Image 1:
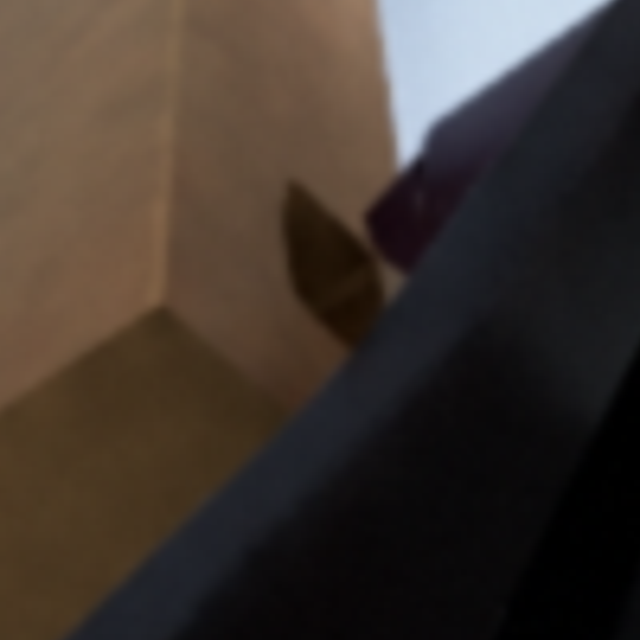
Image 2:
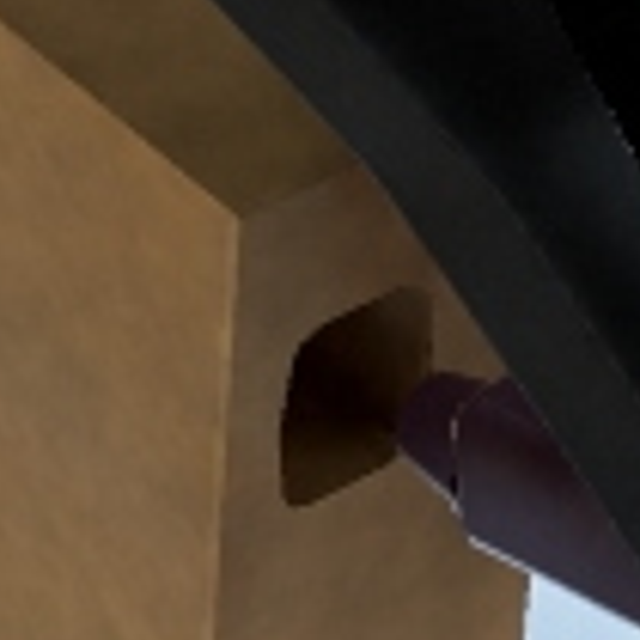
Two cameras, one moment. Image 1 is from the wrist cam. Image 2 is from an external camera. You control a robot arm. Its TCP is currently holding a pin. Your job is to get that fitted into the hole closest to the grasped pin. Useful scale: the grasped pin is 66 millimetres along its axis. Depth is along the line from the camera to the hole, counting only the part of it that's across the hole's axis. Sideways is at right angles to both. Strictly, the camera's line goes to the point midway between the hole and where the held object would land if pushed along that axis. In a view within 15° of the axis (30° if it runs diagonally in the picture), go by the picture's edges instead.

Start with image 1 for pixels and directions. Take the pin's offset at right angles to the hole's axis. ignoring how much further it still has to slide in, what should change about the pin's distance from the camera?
make it farther

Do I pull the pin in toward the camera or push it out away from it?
Push it out away from the camera, 1.9 mm.

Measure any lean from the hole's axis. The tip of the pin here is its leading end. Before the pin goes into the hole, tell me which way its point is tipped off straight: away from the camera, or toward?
Away
